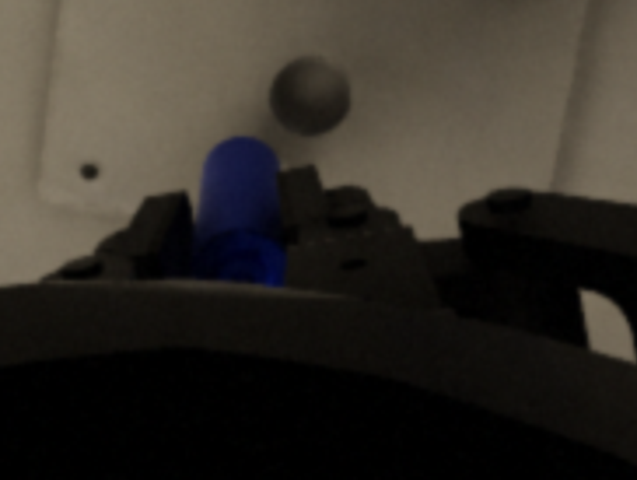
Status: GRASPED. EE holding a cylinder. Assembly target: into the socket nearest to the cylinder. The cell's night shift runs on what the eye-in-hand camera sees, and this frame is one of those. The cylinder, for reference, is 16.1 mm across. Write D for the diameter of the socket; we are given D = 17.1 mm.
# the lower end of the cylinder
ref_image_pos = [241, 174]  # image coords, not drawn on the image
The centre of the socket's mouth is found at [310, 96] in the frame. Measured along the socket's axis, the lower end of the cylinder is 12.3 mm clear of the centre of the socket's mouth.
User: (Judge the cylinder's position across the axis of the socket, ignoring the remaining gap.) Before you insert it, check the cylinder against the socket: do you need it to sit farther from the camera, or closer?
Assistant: Closer
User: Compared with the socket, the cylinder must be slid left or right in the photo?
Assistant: Right
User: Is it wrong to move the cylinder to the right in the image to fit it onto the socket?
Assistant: No
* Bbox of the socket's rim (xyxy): [270, 57, 350, 135]
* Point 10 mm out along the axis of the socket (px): [314, 109]
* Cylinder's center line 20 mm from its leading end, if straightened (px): [241, 211]
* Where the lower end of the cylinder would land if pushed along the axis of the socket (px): [242, 155]
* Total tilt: 0.8°
